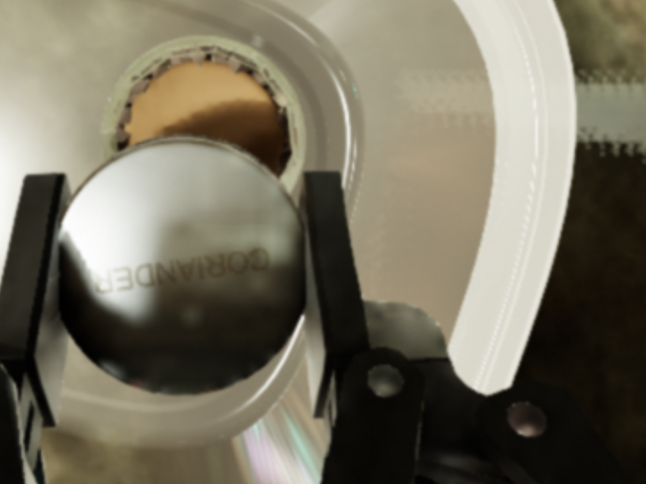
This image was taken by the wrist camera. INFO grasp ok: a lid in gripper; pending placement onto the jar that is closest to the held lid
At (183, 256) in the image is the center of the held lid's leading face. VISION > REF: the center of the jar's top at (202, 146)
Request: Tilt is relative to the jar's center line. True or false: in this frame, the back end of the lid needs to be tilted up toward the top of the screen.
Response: False
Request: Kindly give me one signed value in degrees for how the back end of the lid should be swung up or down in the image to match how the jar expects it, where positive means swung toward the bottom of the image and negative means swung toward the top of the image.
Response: +4.0°
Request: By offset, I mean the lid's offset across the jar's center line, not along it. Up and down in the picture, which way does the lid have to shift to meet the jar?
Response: Up
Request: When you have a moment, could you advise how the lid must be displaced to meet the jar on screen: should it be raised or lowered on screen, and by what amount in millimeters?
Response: Raised, 19.9 mm
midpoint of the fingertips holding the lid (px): (182, 202)
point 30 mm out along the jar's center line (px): (199, 164)
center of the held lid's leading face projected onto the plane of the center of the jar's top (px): (184, 252)
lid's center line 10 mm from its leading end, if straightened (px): (181, 269)
